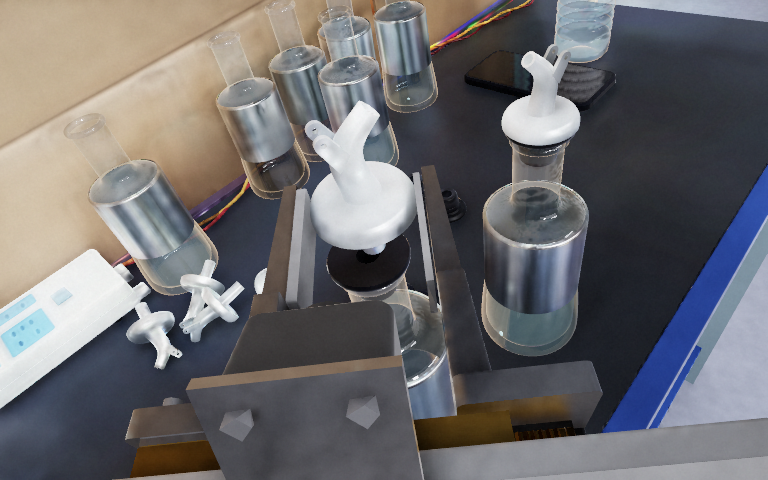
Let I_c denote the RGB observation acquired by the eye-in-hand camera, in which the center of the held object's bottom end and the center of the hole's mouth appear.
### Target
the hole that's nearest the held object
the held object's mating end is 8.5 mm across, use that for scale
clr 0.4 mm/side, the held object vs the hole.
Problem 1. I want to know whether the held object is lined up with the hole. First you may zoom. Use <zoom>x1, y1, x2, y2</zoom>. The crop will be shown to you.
<zoom>320, 150, 480, 310</zoom>
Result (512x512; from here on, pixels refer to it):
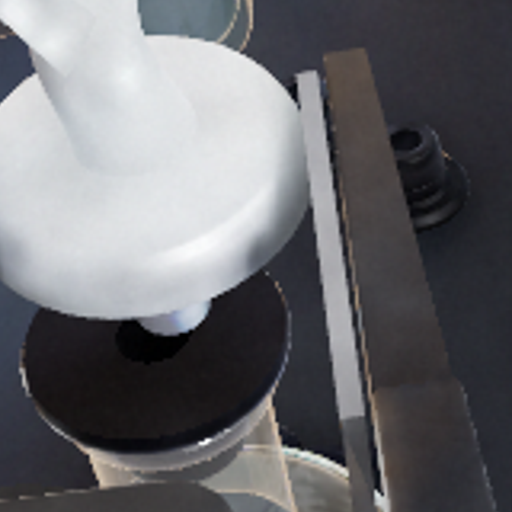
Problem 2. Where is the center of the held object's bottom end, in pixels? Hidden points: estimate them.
(173, 308)
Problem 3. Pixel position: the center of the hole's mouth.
(153, 334)
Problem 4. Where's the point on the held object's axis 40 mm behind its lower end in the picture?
(100, 26)
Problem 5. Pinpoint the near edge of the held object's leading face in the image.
(181, 336)
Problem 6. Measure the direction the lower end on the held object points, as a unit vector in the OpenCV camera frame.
[0.15, 0.65, 0.74]
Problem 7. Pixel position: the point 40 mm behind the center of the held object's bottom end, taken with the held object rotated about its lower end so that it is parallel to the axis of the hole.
(91, 10)
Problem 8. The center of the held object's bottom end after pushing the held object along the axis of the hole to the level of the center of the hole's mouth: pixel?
(194, 385)
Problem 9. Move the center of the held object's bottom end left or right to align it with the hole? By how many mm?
Left, 3 mm
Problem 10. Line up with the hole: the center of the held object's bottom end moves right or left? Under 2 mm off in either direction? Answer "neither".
Left
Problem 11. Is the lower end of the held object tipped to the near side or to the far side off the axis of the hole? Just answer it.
Far side
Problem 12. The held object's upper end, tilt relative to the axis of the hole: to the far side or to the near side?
Near side
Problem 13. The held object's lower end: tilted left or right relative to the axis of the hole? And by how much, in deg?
Left, 0.5°
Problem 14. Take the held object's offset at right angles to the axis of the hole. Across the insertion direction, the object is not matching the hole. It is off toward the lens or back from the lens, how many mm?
Toward the lens, 10 mm.
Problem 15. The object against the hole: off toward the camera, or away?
toward the camera
